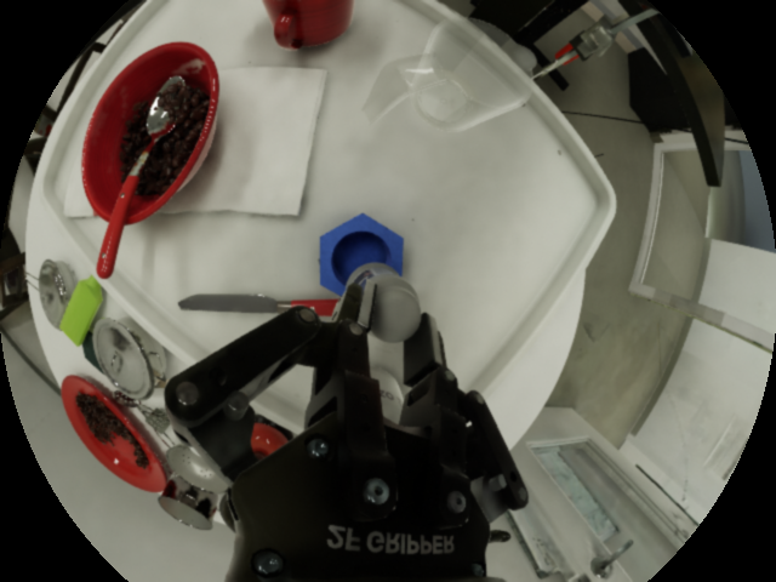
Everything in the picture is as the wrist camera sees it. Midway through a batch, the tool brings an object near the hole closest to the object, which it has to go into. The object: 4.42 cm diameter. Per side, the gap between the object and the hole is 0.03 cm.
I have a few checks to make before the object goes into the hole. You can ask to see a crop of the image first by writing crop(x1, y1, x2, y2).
crop(310, 180, 490, 360)
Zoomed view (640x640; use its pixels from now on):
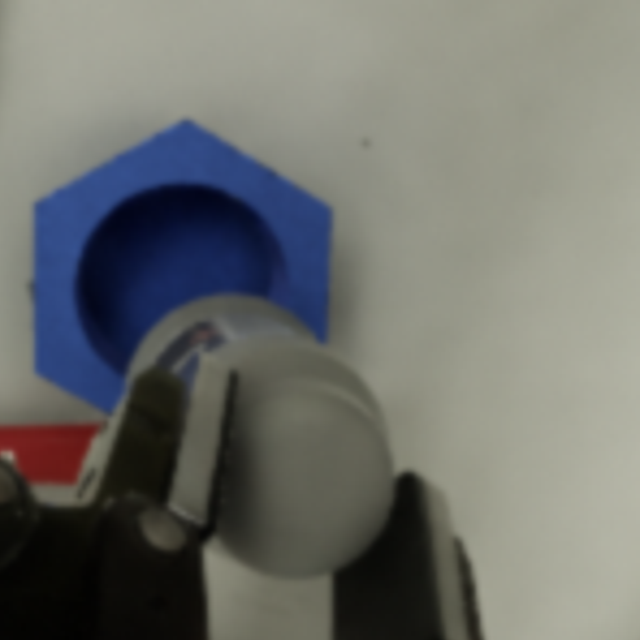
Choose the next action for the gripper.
Swing the object's back end 3 deg left and 3 deg down in the image, pivoting on its leading end. Shift the object 9.1 mm left and 22.7 mm up in the image. Then push it straight in.
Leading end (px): (229, 398)
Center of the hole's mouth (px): (182, 290)
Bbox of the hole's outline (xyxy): [74, 182, 289, 394]
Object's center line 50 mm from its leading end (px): (276, 457)
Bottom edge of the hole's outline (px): (184, 394)
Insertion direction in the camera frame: [-0.15, -0.25, 0.96]
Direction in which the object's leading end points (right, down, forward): [-0.20, -0.19, 0.96]
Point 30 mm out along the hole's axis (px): (192, 313)
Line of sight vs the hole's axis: 9 deg
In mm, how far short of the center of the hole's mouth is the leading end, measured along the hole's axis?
Hard to tell when looking along the axis: probably 0 to 13 mm. A side view would settle it.
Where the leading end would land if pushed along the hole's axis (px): (227, 393)
